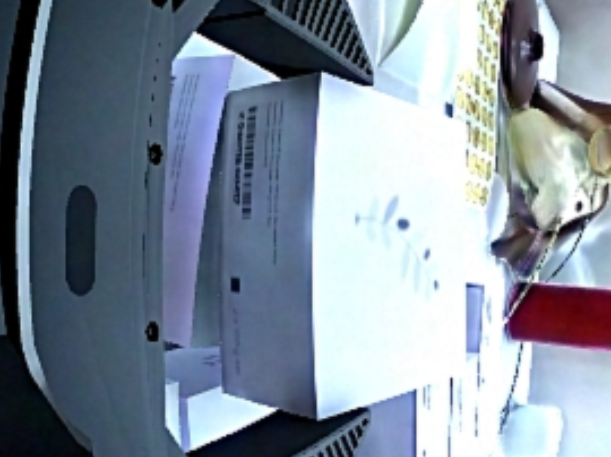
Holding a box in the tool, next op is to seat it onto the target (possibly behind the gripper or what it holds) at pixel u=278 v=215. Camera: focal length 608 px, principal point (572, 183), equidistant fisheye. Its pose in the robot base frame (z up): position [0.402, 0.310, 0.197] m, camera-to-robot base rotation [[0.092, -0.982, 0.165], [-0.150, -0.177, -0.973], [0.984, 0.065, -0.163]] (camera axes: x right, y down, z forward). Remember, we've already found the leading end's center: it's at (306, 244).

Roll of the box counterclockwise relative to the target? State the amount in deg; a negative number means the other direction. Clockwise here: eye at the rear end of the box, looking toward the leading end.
4.9

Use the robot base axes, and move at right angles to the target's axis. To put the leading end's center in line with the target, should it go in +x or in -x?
+x

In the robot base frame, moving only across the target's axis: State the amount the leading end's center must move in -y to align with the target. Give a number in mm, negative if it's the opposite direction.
-1.5

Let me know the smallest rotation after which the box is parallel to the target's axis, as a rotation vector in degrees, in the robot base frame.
[12, -4, 0]

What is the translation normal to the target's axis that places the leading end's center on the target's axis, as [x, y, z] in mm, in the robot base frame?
[9.9, 1.5, 0.0]

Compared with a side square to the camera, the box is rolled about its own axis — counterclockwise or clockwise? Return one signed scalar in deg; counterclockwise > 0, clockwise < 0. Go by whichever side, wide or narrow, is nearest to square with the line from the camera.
0.4

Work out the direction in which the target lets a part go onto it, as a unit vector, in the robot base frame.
[0.00, 0.00, -1.00]

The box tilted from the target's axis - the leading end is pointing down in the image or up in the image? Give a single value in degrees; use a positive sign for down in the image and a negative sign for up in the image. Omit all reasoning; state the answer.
4.3

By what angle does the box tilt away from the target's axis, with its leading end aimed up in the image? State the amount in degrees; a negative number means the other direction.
-4.3

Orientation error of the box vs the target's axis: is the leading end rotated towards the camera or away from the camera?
Away

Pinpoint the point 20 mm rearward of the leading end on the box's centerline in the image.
(344, 245)

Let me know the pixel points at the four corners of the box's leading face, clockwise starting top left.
(227, 91), (379, 132), (377, 359), (222, 393)

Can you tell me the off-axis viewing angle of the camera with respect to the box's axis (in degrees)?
44.6

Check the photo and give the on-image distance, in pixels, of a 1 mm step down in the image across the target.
2.5

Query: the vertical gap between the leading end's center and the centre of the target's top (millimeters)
14.5

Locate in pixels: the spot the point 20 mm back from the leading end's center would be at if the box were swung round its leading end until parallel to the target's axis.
(350, 250)

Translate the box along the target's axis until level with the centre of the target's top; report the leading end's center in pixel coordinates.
(277, 240)
